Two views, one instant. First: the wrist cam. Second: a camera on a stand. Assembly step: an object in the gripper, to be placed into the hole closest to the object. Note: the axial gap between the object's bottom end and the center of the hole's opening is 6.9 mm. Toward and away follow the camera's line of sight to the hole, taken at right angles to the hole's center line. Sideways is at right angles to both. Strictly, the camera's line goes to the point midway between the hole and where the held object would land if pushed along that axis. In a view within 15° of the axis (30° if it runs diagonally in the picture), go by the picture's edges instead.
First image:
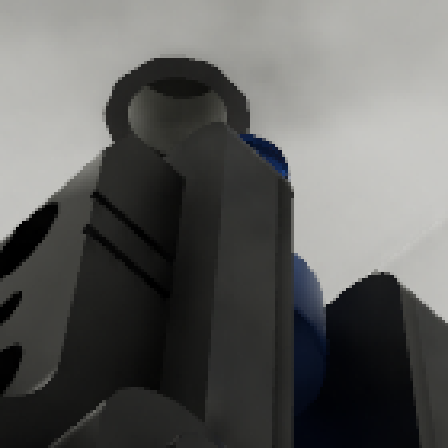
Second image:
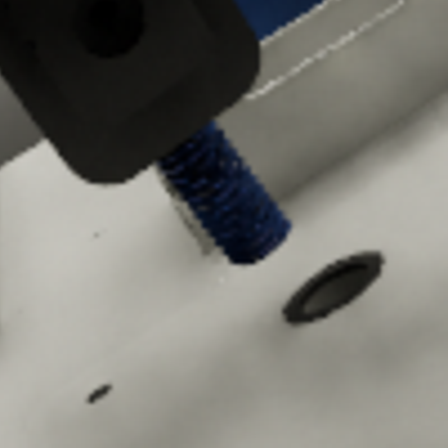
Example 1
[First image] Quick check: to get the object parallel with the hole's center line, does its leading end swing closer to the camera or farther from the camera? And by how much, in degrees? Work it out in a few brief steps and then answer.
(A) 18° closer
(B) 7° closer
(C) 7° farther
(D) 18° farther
If it were straight, the object would be seen about 36° from end-on
It's seen about 29° from end-on
Its back end leans 36 - 29 = 7° closer to the camera, so its leading end points farther from the camera
=> B
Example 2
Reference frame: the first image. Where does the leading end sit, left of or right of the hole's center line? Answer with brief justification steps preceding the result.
Leading end at [242, 171], hole at [177, 119]
Gap along the axis ≈ 6.9 mm
Pushed straight in, it lands at [243, 124]
Its miss has a component of 65.9 px right
Scale that way ≈ 11.41 px/mm
Offset = 65.9 / 11.41 = 5.8 mm
=> right
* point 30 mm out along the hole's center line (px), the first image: [160, 352]
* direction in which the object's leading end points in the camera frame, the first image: [0.02, -0.37, 0.93]
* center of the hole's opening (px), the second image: [333, 287]
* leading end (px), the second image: [261, 244]
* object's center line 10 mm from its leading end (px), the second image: [207, 172]
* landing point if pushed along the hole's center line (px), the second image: [295, 295]
